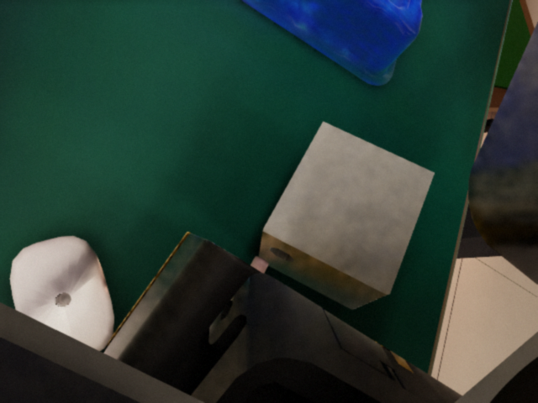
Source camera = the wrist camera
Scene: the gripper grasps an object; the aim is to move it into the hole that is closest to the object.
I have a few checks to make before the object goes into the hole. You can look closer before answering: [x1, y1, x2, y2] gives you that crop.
[210, 200, 310, 300]
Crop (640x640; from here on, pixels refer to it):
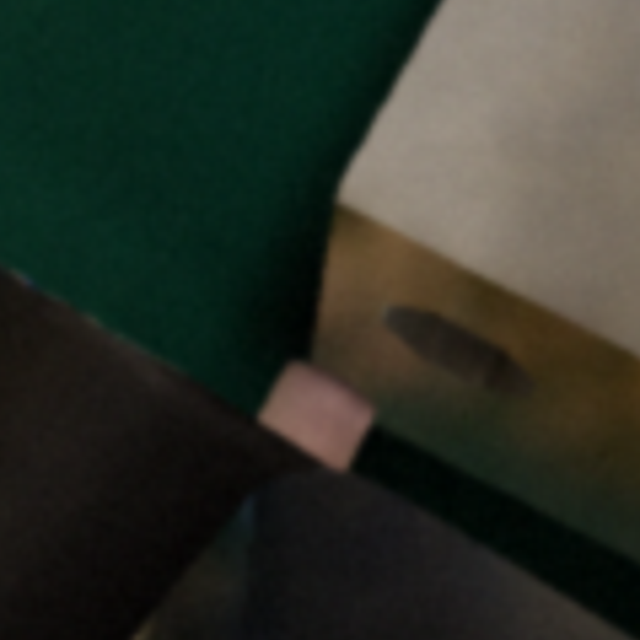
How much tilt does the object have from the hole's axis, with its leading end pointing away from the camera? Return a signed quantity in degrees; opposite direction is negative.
-4
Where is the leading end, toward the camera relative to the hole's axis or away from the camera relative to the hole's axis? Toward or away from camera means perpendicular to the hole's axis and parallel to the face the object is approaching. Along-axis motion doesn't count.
Away
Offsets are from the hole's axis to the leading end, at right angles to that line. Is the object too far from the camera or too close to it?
Too far from the camera, by 10.9 mm.
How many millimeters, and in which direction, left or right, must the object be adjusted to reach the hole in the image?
4.8 mm, right
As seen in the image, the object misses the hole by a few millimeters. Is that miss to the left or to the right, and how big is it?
To the left, 4.8 mm
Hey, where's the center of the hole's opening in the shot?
(458, 351)
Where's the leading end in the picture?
(335, 383)
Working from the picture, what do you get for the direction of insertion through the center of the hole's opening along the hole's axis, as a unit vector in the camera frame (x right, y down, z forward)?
[0.46, -0.81, 0.38]
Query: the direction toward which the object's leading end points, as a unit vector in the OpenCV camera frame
[0.48, -0.82, 0.31]
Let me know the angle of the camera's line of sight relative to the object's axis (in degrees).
80 deg
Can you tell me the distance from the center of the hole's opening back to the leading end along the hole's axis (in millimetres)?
1.6 mm
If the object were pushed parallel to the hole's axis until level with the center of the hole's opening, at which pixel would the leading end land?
(349, 356)
